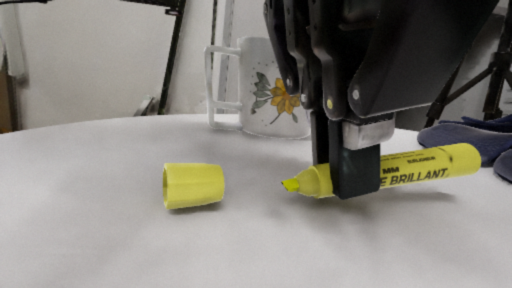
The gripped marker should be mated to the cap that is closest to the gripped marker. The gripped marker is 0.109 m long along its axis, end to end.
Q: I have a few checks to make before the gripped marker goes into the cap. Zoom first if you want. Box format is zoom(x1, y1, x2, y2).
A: zoom(190, 80, 360, 250)
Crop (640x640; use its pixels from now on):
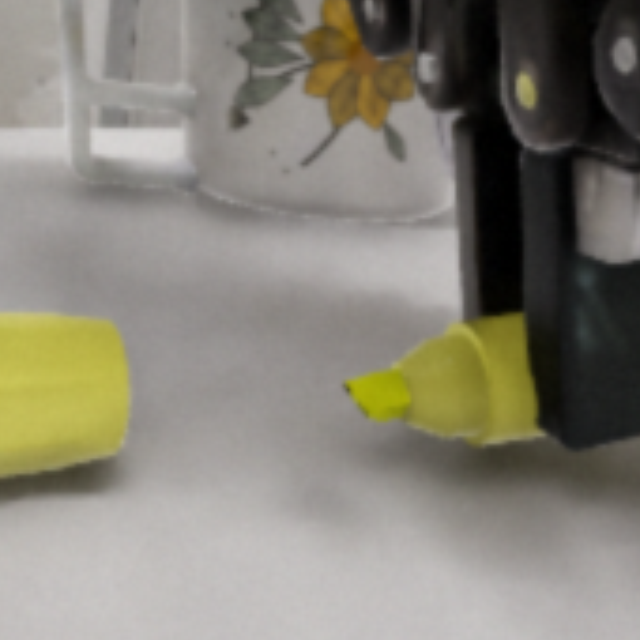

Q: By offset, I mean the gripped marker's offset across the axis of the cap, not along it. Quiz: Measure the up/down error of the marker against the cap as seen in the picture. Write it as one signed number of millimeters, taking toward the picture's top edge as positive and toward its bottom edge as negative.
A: -3.2 mm

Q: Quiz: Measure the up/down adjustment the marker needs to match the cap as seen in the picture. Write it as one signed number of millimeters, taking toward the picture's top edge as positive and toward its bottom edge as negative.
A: +3.2 mm

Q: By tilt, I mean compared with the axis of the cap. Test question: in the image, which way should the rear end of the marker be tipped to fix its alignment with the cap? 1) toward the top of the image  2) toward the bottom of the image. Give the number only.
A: 2

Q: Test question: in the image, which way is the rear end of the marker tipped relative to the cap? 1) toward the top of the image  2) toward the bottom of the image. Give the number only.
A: 1

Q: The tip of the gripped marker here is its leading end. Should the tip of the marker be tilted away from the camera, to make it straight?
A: No

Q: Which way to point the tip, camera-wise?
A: Toward the camera.

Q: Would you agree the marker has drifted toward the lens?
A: Yes
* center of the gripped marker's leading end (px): [347, 397]
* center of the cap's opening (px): [109, 386]
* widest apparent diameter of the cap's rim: 123 px
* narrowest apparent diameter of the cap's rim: 36 px
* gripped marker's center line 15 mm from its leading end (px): [457, 380]
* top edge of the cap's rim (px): [105, 325]
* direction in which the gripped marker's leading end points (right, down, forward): [-0.96, 0.11, -0.24]
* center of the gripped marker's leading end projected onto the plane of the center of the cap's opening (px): [125, 413]
